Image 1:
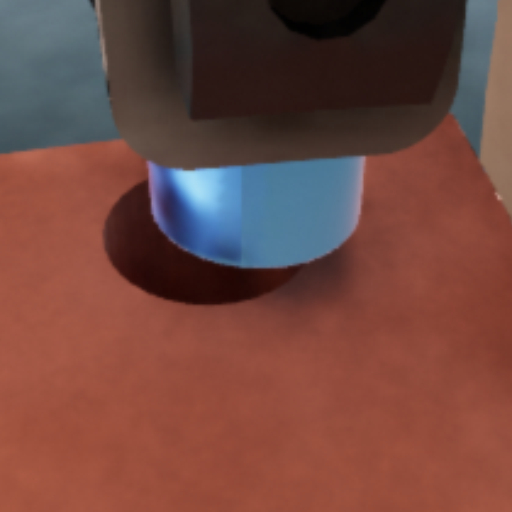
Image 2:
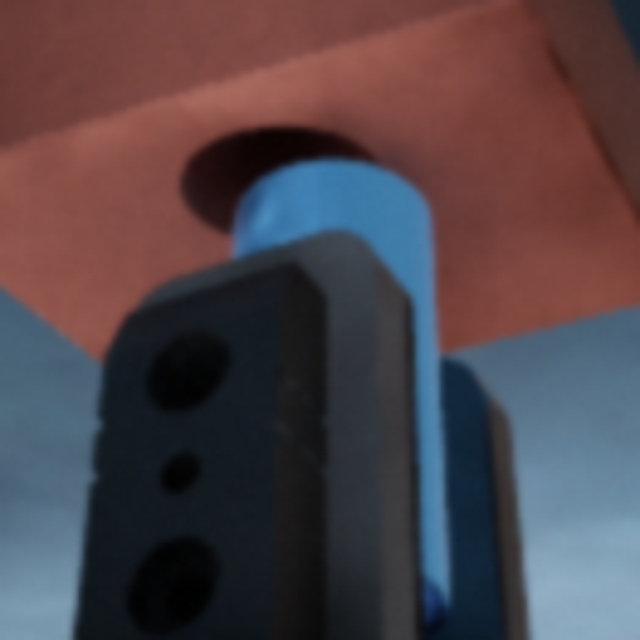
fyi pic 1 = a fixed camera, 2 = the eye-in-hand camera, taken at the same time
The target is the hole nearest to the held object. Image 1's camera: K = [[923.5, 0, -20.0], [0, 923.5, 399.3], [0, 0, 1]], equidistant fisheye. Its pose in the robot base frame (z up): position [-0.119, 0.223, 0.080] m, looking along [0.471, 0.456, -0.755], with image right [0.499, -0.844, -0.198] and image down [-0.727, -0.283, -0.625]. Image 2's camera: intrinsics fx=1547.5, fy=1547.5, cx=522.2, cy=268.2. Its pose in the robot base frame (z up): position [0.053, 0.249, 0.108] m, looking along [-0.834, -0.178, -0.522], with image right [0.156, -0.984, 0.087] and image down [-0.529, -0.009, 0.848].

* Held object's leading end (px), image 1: (255, 206)
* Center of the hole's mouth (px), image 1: (208, 229)
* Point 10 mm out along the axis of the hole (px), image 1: (204, 134)
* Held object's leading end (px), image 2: (333, 220)
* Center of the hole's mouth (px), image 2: (284, 188)
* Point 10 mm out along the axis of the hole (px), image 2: (285, 283)
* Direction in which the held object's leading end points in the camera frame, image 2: [-0.07, -0.80, 0.60]
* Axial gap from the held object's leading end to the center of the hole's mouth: 0.4 cm
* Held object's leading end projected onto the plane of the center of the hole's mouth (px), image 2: (332, 187)
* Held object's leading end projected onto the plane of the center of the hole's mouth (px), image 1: (255, 239)
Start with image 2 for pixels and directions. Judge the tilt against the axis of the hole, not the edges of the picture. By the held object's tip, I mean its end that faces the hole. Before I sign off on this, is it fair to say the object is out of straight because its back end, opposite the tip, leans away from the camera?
No
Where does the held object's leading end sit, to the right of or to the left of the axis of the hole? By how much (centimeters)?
0.4 cm right
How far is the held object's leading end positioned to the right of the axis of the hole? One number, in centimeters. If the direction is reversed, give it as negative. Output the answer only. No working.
0.4
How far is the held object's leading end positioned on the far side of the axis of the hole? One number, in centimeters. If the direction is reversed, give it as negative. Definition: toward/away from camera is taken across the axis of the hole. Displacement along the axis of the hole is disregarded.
0.0
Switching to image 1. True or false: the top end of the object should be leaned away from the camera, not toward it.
False
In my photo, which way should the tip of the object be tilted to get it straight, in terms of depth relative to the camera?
Away from the camera
